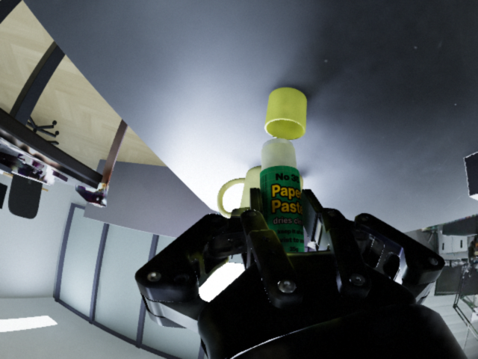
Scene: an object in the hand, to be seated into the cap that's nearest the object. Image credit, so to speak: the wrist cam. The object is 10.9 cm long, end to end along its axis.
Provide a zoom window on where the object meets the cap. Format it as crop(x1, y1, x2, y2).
crop(200, 110, 380, 290)
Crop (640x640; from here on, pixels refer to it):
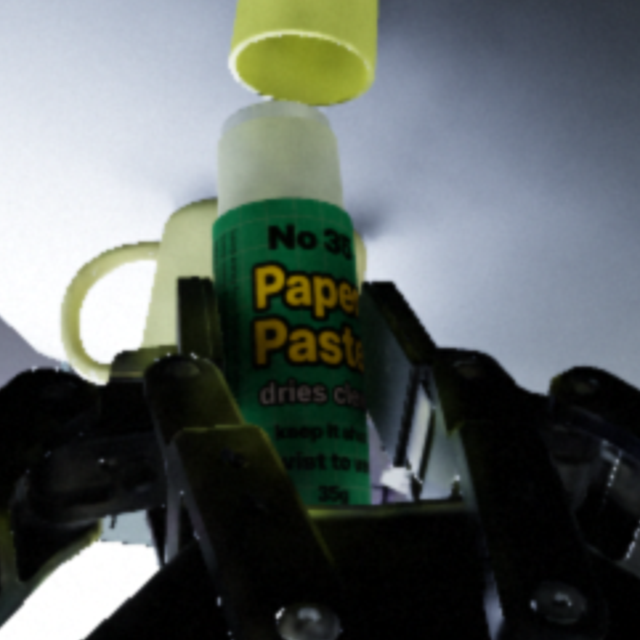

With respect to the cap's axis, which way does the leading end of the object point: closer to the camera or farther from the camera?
Farther

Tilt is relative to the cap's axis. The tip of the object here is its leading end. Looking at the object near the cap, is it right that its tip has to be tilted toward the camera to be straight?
Yes

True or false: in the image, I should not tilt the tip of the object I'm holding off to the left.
True

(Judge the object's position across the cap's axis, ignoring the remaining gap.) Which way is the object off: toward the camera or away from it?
Away from the camera, 18.5 mm.

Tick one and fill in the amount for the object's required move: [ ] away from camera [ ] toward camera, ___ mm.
Toward camera, 18.5 mm
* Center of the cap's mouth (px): (301, 71)
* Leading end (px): (275, 129)
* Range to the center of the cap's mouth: 17.4 cm
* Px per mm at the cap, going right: 4.8
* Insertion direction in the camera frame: [0.17, -0.94, 0.29]
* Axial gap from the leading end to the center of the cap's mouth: 4.7 mm
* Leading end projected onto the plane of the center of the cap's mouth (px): (277, 110)
